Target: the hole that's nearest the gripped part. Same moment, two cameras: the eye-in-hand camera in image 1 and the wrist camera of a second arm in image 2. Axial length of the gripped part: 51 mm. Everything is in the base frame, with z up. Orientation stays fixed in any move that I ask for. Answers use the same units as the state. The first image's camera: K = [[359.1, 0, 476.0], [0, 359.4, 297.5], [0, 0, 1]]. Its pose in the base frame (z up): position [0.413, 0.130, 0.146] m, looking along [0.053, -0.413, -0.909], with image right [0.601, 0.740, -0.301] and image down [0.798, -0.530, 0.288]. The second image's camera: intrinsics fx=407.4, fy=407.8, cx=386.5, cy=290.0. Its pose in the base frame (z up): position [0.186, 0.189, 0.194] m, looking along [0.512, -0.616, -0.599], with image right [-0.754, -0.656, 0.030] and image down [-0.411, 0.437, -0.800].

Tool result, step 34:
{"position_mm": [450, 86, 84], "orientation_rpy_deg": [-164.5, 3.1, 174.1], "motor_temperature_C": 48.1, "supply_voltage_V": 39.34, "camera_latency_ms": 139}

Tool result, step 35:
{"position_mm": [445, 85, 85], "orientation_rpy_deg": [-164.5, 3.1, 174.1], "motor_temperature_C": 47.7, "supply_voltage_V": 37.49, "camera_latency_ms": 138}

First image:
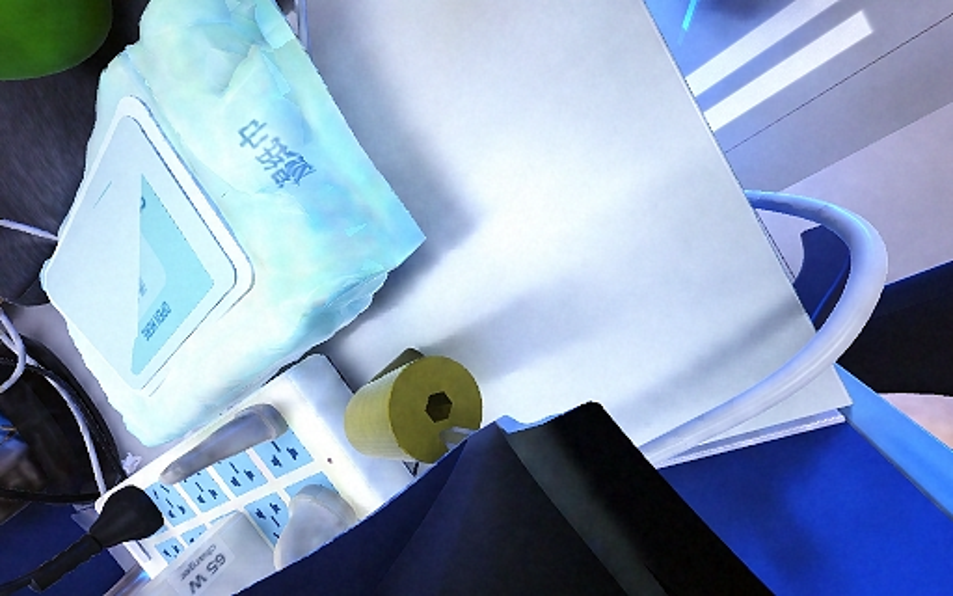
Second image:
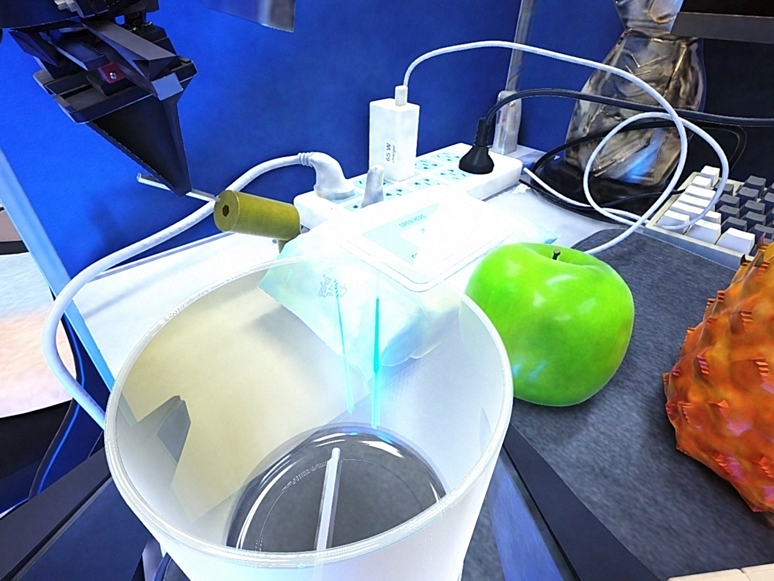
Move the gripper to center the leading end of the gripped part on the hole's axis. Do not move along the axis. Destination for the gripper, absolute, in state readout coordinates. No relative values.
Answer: [439, 87, 80]

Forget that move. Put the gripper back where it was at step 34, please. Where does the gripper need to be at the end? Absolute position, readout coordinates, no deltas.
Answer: [450, 86, 84]

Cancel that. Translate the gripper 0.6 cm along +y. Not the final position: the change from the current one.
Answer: [0, 6, 0]
